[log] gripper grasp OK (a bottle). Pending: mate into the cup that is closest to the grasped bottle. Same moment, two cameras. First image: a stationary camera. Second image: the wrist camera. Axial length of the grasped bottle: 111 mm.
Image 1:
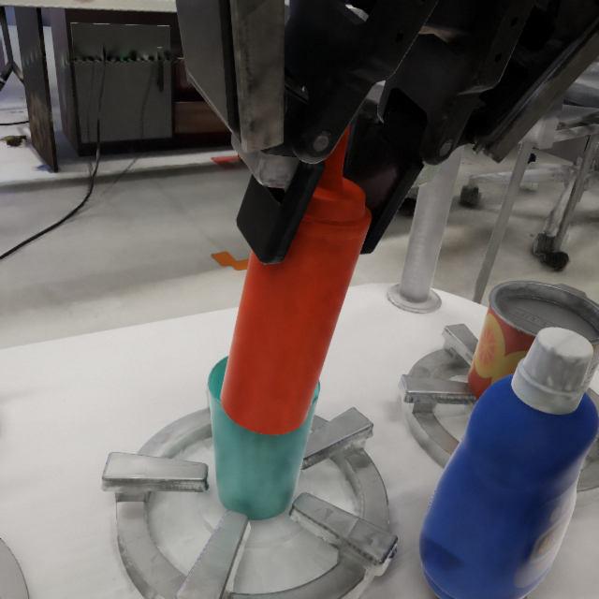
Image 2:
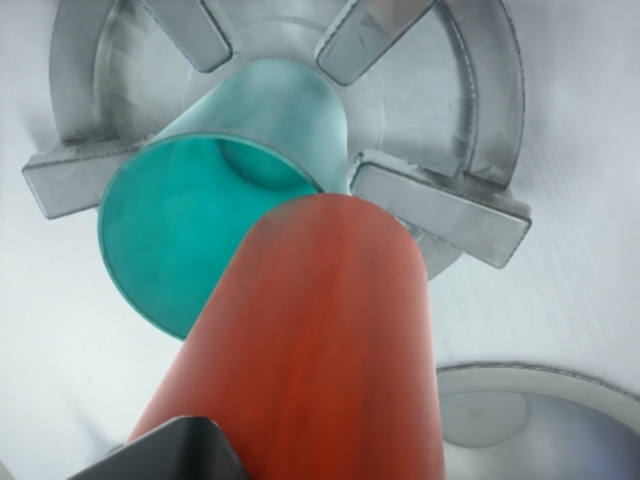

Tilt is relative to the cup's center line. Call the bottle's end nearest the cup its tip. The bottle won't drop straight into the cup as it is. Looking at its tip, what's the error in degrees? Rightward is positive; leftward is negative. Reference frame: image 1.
-8°
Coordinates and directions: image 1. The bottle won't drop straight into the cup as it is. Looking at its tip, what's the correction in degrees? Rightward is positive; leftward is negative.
+8°
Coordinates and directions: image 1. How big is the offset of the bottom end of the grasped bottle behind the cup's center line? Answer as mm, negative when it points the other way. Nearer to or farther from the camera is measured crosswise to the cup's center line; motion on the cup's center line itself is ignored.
-21.2
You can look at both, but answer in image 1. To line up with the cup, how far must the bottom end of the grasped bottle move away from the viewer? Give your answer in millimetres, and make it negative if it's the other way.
+21.2
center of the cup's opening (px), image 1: [264, 381]
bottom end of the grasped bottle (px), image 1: [264, 402]
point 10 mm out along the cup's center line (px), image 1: [266, 362]
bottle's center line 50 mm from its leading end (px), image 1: [293, 295]
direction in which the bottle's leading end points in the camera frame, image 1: [-0.23, 0.83, 0.50]
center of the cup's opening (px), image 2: [220, 253]
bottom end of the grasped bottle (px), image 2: [329, 285]
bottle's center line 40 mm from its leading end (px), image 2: [301, 426]
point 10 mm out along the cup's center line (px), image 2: [206, 282]
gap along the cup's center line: 6.5 mm
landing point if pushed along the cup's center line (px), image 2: [332, 266]
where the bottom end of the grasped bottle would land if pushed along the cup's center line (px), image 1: [263, 415]
